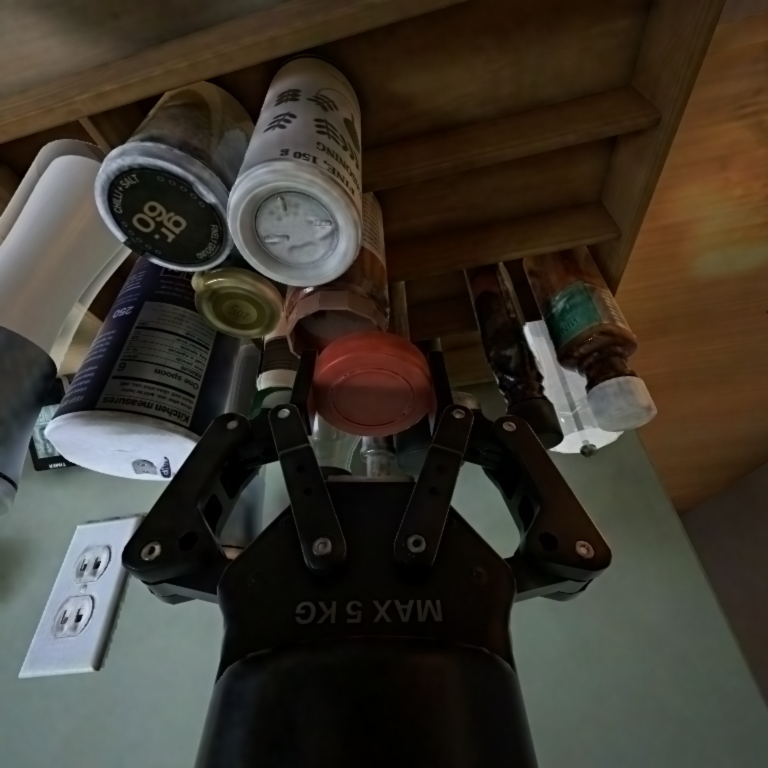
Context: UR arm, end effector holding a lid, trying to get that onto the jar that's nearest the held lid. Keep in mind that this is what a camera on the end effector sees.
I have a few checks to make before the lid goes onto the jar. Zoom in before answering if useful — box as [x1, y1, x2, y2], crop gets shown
[260, 210, 560, 510]
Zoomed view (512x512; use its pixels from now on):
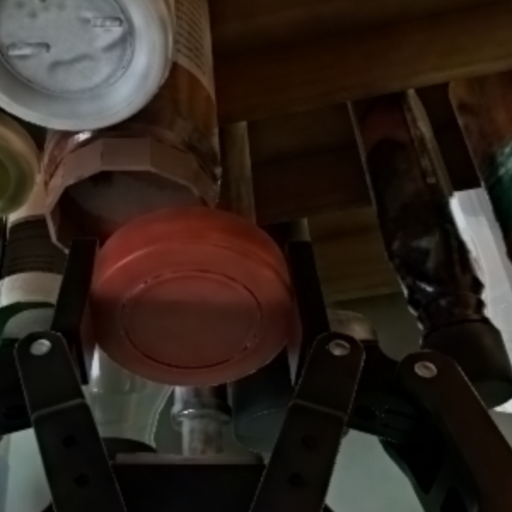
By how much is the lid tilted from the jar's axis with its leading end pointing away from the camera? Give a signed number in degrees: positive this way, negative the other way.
+12
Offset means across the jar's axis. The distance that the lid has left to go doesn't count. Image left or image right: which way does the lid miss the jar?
Image right
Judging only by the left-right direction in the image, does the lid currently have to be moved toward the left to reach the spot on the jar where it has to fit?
Yes
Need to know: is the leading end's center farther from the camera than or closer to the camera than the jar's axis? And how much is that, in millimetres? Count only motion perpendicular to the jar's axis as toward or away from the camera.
farther, 4.4 mm
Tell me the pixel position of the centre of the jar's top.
(131, 227)
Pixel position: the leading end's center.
(190, 286)
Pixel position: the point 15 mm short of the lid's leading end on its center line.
(191, 324)
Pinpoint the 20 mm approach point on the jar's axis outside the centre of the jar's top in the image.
(128, 282)
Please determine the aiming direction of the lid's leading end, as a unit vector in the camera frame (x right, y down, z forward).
[-0.03, -0.69, 0.73]
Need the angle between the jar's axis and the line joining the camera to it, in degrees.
49°
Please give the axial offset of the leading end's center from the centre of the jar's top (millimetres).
17.7 mm
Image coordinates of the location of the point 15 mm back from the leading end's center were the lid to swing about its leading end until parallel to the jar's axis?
(191, 331)
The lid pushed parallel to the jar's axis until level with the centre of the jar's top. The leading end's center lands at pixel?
(189, 237)
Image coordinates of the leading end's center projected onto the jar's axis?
(129, 276)
